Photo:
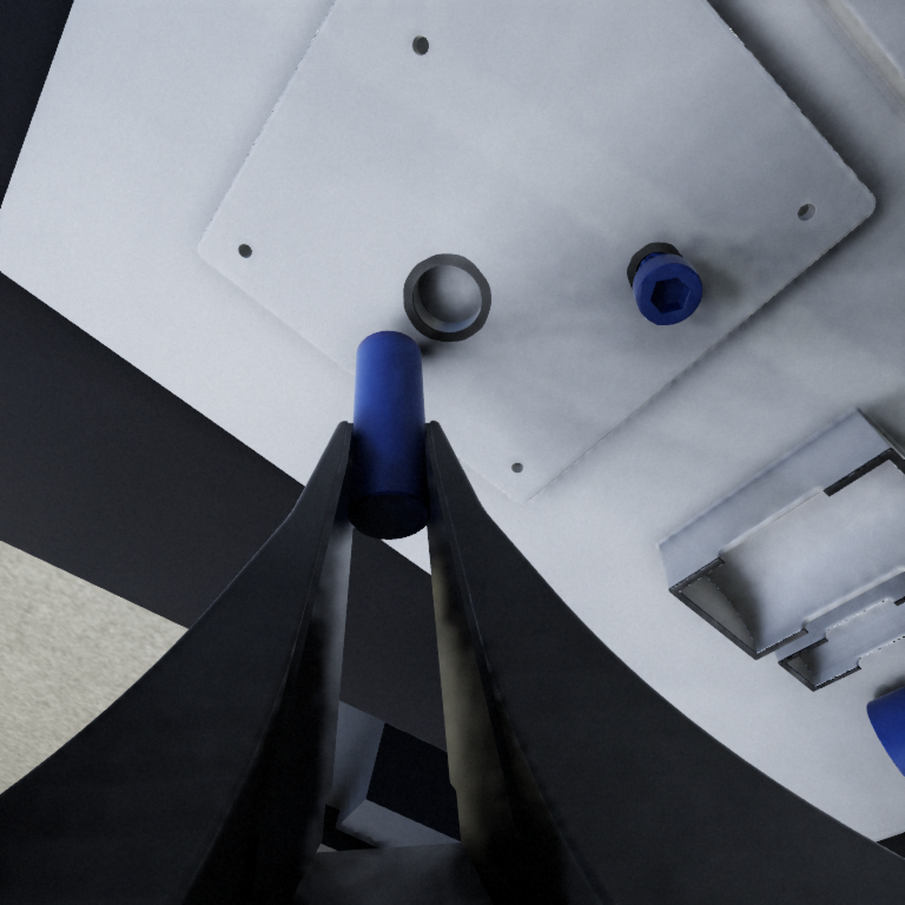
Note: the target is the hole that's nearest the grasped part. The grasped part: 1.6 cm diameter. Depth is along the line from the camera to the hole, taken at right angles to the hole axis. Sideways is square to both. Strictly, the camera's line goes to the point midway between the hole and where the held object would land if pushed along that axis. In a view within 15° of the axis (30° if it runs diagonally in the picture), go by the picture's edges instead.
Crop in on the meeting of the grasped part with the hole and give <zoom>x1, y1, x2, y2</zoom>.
<zoom>240, 230, 590, 580</zoom>
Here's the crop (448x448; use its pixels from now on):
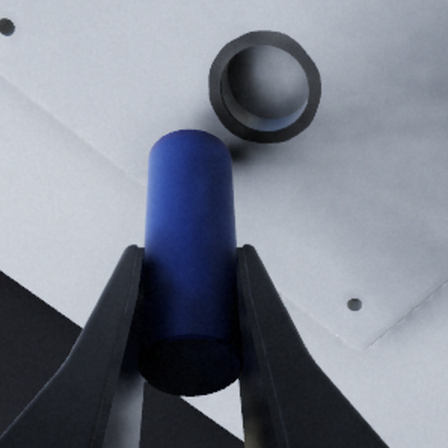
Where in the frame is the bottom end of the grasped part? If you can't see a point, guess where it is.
(190,161)
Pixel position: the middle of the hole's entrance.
(264,90)
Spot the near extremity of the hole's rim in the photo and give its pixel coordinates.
(285,50)
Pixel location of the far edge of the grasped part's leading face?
(173,189)
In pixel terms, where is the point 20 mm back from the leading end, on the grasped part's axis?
(190,234)
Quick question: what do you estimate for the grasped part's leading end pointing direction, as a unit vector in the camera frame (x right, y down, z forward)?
[-0.07, -0.75, 0.66]
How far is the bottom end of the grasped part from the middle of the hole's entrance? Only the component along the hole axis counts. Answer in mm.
7.6 mm
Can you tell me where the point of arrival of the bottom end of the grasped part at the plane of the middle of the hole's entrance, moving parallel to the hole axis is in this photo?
(198,146)
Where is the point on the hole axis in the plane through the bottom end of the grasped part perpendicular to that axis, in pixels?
(258,103)
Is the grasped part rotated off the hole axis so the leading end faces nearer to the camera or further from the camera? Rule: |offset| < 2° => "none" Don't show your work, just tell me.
nearer
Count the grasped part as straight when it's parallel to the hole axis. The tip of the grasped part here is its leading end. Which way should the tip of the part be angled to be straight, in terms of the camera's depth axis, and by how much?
Away from the camera, 10.2°
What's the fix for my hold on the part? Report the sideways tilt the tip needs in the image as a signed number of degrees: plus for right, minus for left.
17.8°
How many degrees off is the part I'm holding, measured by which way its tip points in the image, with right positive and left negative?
-17.8°
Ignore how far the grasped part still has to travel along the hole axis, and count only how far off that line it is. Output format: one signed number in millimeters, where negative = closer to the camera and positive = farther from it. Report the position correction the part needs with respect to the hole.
-16.9
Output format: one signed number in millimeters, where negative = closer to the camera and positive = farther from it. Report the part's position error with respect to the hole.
16.9
